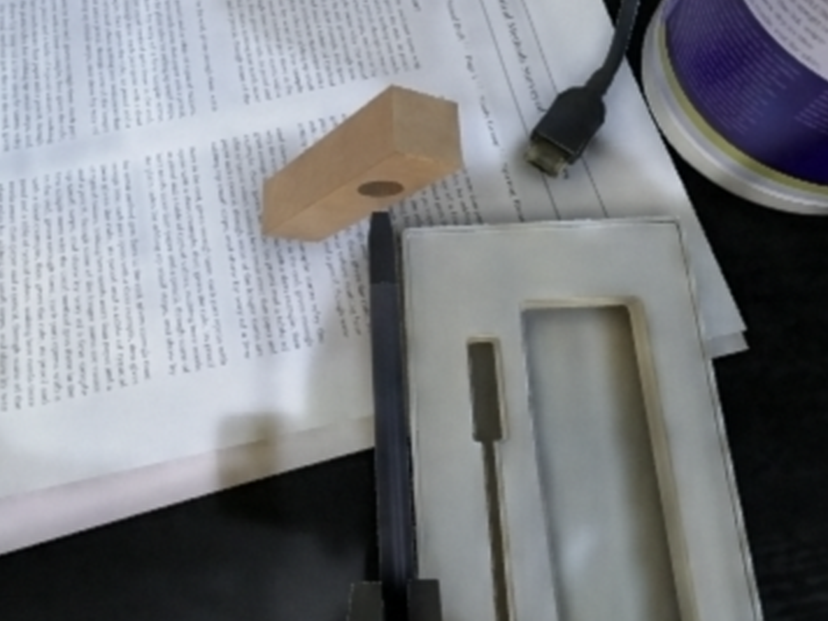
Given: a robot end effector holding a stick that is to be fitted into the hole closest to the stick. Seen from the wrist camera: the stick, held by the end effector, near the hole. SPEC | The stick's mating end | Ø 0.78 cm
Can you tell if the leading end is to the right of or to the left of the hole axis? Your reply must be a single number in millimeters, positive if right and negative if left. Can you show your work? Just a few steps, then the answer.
Leading end at [379, 210], hole at [380, 189]
Gap along the axis ≈ 5.5 mm
Pushed straight in, it lands at [379, 191]
Its miss has a component of 1.5 px left
Scale that way ≈ 3.54 px/mm
Offset = 1.5 / 3.54 = 0.4 mm
Final answer: -0.4
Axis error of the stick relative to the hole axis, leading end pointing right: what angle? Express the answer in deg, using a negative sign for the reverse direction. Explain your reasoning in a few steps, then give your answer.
Leading end at [379, 210]
50 mm back along its center line: [389, 397]
If it were straight, that would be at [386, 397]
The difference has a component of 2.2 px right
At about 3.93 px/mm, that's 2.2 / 3.93 = 0.6 mm
Its tail end leans asin(0.6 / 50) = 1° that way, so its leading end points left
Final answer: -1
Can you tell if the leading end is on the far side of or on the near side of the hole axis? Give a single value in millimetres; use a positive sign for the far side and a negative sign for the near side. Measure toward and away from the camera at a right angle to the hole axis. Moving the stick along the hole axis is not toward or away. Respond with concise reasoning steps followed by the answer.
Leading end at [379, 210], hole at [380, 189]
Gap along the axis ≈ 5.5 mm
Pushed straight in, it lands at [379, 191]
Its miss has a component of 2.4 px to the far side
Scale that way ≈ 1.19 px/mm
Offset = 2.4 / 1.19 = 2.0 mm
Final answer: +2.0
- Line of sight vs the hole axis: 70°
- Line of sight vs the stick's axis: 72°
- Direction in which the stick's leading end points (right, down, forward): [-0.04, -0.93, 0.37]
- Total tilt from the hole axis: 1°
